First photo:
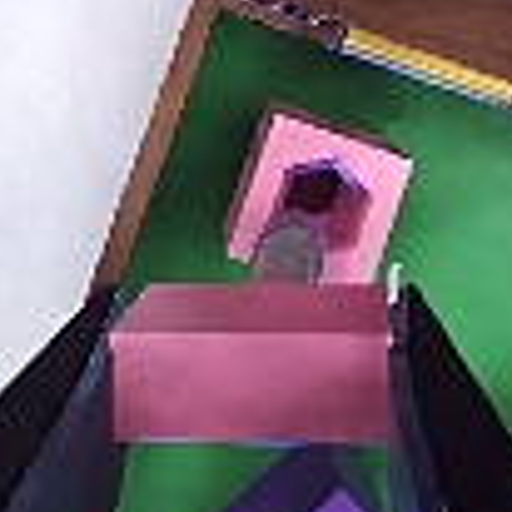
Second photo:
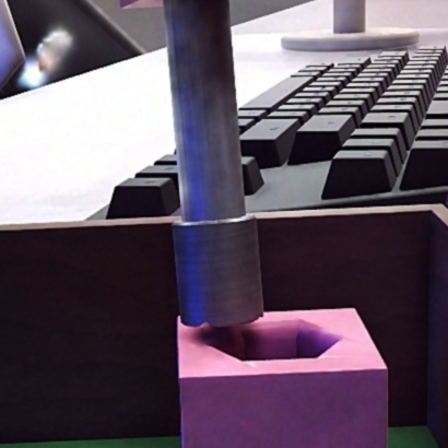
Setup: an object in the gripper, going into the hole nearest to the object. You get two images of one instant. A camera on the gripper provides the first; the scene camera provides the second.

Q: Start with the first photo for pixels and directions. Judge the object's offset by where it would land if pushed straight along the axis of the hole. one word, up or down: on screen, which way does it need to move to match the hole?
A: up
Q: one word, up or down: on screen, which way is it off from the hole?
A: down
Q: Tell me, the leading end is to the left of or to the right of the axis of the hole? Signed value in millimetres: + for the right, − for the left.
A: -5
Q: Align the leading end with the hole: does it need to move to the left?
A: No
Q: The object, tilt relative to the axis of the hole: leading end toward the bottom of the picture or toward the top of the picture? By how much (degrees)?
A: Down, 1°
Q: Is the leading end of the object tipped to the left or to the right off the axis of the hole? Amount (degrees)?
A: Right, 9°
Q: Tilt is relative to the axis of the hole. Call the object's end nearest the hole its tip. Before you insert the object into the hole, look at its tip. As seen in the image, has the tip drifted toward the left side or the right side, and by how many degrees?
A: The right side, 9 degrees
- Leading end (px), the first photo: [292, 242]
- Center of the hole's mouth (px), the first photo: [321, 208]
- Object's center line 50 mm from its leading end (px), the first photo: [262, 347]
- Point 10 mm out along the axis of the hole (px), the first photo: [327, 221]
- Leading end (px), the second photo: [222, 320]
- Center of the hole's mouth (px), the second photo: [273, 339]
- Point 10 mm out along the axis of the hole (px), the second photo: [271, 267]
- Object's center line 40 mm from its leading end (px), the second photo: [197, 22]
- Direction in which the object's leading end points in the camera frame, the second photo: [0.09, 0.99, 0.14]
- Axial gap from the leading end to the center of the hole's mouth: 2 mm
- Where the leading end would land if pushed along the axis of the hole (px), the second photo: [222, 334]
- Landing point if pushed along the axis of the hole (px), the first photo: [291, 239]
